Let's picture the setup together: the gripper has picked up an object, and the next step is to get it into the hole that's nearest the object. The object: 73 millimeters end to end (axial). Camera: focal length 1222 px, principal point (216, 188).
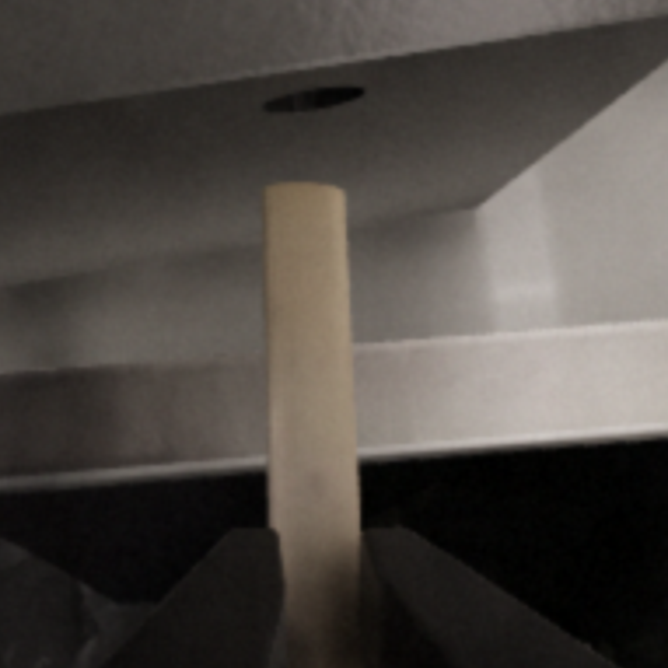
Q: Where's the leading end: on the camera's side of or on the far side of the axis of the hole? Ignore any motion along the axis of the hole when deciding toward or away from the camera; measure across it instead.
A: far side
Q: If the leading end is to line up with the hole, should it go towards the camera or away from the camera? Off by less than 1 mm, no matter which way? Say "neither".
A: towards
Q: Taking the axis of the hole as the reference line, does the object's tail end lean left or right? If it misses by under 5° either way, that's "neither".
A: left
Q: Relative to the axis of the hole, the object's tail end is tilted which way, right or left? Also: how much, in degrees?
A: left, 9°
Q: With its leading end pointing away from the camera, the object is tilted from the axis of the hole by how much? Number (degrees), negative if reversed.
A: 10
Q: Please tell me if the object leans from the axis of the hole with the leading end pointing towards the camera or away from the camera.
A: away
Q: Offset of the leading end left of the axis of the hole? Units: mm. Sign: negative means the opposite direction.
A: 3
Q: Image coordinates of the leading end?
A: (302, 191)
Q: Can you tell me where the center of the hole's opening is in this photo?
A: (313, 100)
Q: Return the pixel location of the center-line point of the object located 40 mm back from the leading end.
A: (318, 618)
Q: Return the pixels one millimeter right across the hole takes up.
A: 10.3
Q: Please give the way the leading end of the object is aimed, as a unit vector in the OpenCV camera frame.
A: [-0.01, -0.93, 0.36]
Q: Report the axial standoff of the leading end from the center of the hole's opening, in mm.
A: 8 mm
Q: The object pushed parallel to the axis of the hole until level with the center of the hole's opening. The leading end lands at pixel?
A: (287, 115)
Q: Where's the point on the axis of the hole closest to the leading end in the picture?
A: (329, 178)
